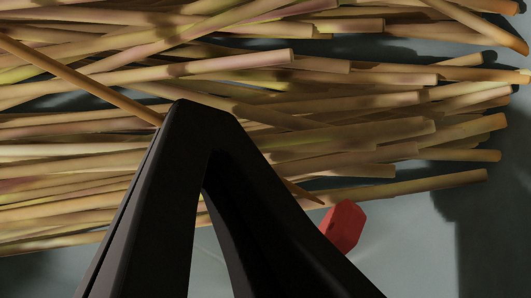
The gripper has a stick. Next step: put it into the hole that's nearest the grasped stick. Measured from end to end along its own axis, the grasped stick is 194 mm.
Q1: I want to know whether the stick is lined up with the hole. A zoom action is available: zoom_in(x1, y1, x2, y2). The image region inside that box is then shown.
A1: zoom_in(260, 150, 360, 250)
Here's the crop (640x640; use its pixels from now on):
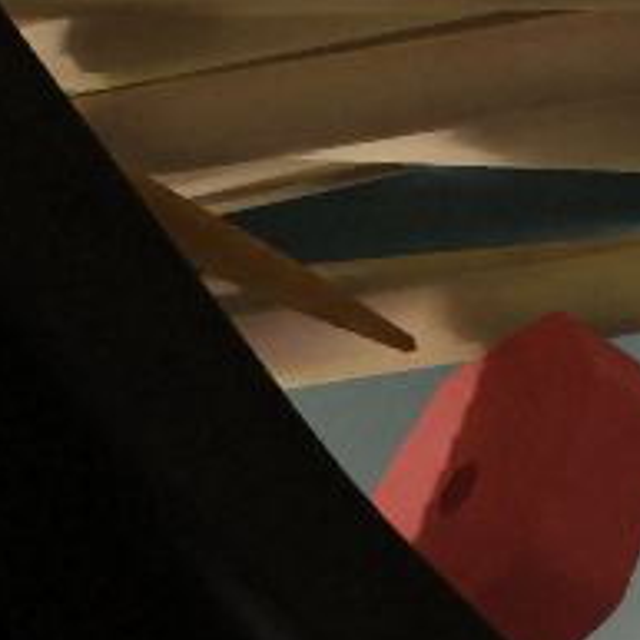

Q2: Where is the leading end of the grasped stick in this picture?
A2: [417, 349]

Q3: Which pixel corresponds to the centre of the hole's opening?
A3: [458, 488]

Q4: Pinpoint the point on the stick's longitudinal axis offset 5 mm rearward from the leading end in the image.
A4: [305, 292]

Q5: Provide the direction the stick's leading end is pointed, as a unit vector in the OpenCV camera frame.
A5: [0.83, 0.44, 0.34]

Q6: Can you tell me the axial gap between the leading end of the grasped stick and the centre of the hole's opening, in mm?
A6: 3 mm

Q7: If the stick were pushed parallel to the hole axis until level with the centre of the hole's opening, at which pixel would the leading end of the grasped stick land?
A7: [482, 393]

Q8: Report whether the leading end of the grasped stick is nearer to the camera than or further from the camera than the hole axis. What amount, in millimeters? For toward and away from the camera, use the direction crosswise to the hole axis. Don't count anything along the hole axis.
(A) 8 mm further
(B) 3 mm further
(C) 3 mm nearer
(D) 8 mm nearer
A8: B

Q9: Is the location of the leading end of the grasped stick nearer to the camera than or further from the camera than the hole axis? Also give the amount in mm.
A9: further, 3 mm

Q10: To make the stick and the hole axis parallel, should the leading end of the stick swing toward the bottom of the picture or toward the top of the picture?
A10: down

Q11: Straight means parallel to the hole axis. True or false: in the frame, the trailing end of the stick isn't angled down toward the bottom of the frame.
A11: False

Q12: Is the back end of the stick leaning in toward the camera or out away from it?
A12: toward

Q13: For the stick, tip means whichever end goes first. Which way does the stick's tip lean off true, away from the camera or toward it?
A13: Away
